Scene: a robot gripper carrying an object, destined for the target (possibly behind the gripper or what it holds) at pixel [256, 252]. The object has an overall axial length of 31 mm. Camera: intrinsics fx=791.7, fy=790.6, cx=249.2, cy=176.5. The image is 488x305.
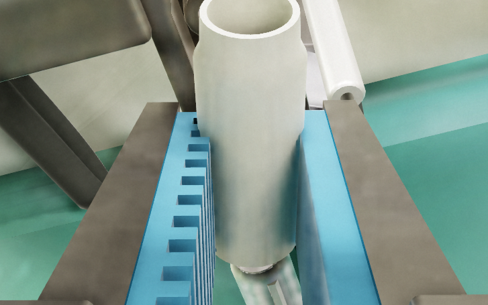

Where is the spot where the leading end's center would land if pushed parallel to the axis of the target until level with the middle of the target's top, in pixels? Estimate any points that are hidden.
x=259, y=253

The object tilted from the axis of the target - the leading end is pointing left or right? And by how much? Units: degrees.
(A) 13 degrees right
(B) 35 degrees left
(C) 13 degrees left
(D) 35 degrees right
C

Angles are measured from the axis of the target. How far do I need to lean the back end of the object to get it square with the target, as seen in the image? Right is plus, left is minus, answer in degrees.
-13°

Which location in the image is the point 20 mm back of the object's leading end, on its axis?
x=250, y=100

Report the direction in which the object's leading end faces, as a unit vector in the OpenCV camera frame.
[0.01, 0.72, 0.69]

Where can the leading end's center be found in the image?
x=252, y=234

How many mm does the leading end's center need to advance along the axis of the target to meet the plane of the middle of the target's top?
3.9 mm
